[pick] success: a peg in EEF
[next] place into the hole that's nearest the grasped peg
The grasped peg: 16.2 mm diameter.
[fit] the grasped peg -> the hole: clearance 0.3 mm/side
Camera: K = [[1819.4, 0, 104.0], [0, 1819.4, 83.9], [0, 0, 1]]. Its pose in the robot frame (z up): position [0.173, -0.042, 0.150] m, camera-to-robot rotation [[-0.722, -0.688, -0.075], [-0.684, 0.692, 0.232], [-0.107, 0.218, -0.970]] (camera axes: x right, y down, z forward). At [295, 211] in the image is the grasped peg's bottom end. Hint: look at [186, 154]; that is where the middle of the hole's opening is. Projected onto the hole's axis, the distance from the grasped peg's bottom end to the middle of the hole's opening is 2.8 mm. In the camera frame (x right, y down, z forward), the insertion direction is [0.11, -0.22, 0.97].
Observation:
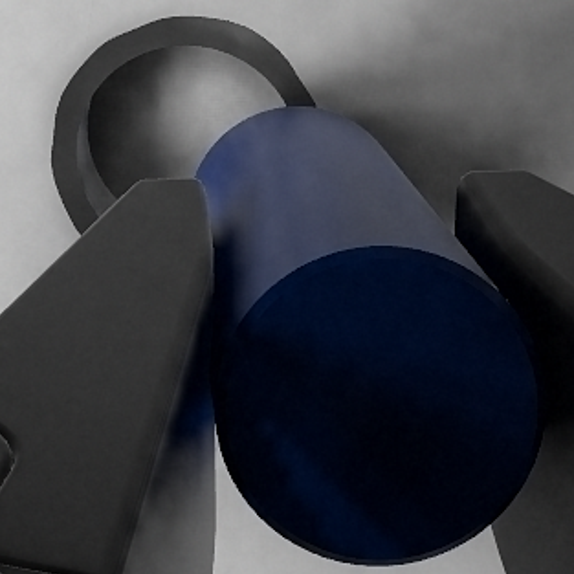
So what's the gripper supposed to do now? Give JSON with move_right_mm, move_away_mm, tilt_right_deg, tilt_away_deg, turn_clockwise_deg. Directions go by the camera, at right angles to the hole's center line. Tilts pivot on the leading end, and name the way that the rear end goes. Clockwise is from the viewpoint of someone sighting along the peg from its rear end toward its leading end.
{"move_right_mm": -8.7, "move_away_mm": -2.5, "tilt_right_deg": -4, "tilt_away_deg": 6, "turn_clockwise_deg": 0}
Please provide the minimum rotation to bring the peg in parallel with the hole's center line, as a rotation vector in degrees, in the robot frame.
[-7, 0, 0]
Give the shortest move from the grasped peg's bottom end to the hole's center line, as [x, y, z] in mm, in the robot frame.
[8.5, 3.3, 0.0]
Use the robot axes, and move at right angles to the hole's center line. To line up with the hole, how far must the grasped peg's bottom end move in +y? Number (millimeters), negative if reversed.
+3
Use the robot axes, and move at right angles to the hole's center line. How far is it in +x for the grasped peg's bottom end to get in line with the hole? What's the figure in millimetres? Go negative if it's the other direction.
+8
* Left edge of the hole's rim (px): [75, 140]
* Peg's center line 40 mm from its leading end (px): [359, 359]
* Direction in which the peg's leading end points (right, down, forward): [0.02, -0.13, 0.99]
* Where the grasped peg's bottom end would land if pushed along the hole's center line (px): [295, 201]
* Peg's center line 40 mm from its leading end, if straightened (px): [291, 423]
